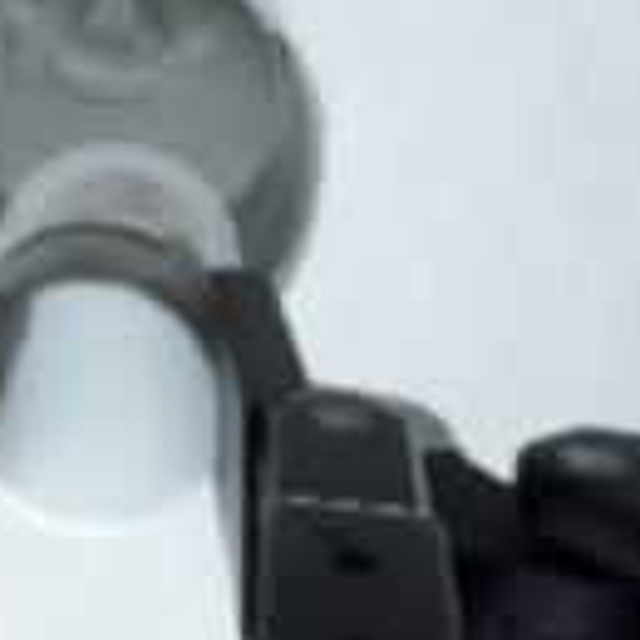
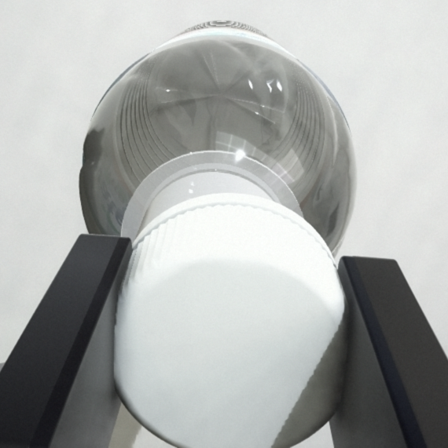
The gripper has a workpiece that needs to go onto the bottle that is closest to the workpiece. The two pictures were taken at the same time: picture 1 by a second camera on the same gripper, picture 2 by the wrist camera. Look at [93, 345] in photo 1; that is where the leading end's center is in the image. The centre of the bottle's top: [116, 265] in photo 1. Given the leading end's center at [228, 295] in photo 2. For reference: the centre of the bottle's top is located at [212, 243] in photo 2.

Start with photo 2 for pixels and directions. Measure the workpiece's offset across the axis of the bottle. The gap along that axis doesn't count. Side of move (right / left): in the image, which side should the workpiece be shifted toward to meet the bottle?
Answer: Left

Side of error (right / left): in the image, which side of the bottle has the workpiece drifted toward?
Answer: Right

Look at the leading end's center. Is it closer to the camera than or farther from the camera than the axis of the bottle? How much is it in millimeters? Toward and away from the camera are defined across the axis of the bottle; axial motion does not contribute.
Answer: closer, 0.6 mm

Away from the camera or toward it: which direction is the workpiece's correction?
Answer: Away from the camera.

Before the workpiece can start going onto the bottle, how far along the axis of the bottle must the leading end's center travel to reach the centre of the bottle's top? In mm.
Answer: 20.5 mm

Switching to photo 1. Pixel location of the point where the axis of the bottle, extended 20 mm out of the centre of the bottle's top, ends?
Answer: [115, 338]

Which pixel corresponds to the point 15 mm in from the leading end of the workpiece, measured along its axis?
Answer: [89, 406]

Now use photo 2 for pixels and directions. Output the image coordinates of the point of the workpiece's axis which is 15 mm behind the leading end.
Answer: [229, 362]

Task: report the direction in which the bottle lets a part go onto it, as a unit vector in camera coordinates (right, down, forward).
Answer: [0.06, -0.23, 0.97]

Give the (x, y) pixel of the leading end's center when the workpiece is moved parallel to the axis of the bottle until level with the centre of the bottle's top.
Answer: [227, 240]

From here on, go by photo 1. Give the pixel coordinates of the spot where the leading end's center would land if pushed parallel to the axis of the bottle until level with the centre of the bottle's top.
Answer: [97, 270]

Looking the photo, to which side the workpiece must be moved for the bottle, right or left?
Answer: Right

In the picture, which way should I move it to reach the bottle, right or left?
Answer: right

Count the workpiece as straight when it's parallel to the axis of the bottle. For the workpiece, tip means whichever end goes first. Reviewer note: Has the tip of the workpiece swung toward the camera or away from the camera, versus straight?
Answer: The tip has swung 3.1° away from the camera.

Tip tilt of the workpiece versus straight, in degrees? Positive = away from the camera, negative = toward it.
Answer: +3.1°
